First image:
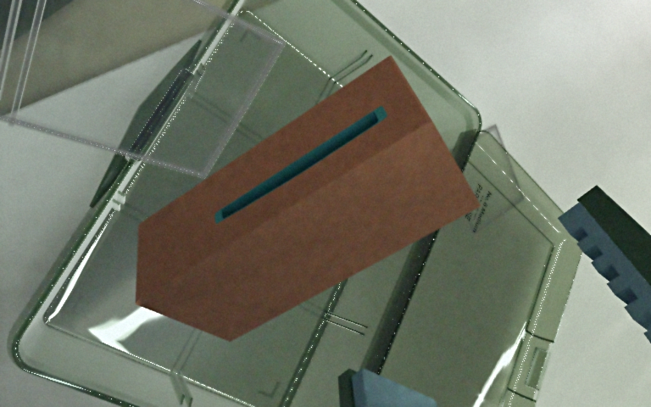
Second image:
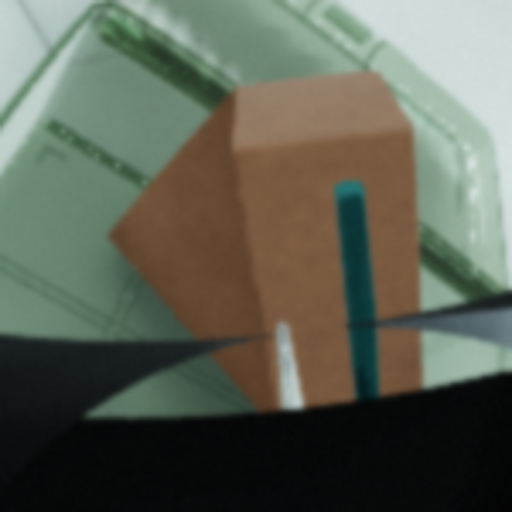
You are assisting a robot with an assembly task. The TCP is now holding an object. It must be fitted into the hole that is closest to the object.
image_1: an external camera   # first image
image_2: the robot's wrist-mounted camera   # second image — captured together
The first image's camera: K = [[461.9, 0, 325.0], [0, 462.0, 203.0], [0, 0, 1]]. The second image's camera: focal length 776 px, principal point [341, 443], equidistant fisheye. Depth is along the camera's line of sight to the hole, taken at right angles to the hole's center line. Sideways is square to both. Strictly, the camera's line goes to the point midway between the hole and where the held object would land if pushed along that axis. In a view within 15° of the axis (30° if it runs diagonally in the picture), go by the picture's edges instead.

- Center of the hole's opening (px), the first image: [295, 168]
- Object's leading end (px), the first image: [241, 117]
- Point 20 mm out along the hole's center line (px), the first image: [250, 126]
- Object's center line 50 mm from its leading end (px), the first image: [39, 44]
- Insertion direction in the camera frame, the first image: [0.51, 0.47, 0.72]
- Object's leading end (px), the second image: [296, 396]
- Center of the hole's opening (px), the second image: [362, 320]
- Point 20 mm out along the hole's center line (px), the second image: [376, 380]
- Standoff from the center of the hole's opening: 14 mm
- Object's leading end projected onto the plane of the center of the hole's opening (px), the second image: [291, 353]
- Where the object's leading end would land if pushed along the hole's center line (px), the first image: [271, 146]
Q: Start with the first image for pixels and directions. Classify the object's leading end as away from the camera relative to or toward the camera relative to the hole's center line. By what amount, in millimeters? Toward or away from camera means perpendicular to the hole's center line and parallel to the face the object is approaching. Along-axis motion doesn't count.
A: Away, 16 mm
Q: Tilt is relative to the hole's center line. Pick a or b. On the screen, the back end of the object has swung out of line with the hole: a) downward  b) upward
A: a
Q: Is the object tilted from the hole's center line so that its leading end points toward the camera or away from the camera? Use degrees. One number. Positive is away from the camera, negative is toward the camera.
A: -9
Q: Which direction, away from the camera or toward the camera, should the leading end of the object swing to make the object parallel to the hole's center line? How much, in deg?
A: Away, 9 deg
